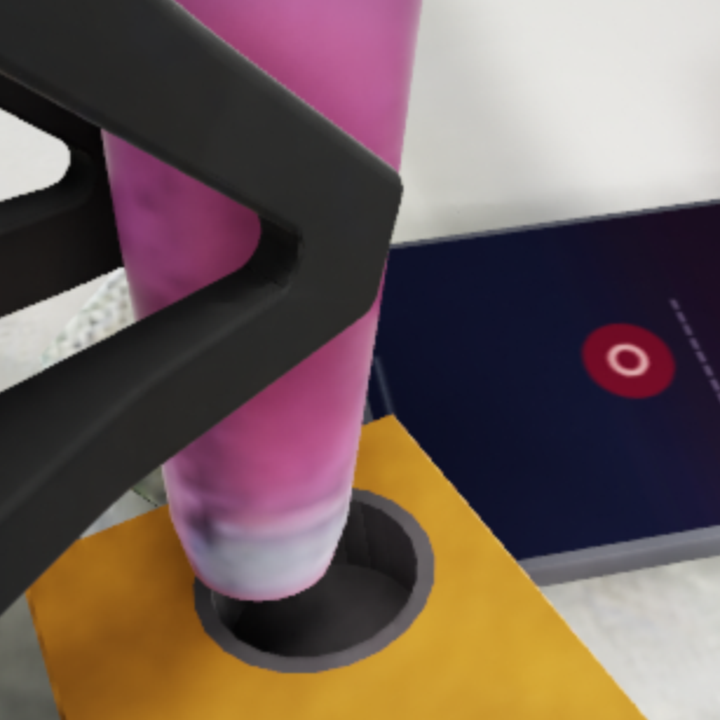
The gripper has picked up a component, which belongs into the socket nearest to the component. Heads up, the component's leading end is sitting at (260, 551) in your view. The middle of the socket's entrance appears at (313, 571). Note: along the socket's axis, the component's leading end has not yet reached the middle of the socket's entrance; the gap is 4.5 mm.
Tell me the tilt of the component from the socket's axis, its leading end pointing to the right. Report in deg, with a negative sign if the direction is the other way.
-9

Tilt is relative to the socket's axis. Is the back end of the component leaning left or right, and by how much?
Right, 9°

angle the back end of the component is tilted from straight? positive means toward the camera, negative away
-4°

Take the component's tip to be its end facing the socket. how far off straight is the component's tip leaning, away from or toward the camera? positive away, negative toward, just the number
-4°

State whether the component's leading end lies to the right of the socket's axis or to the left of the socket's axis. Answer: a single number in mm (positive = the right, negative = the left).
-6

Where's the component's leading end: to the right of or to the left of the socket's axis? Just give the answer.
left
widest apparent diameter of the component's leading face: 149 px
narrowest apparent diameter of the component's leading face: 99 px
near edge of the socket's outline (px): (332, 653)
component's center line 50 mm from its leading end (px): (255, 159)
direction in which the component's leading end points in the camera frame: [0.00, 0.92, 0.38]
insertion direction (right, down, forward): [0.15, 0.87, 0.47]
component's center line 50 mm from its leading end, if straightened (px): (178, 185)
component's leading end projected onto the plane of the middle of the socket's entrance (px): (266, 578)
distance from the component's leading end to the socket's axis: 6 mm
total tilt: 10°
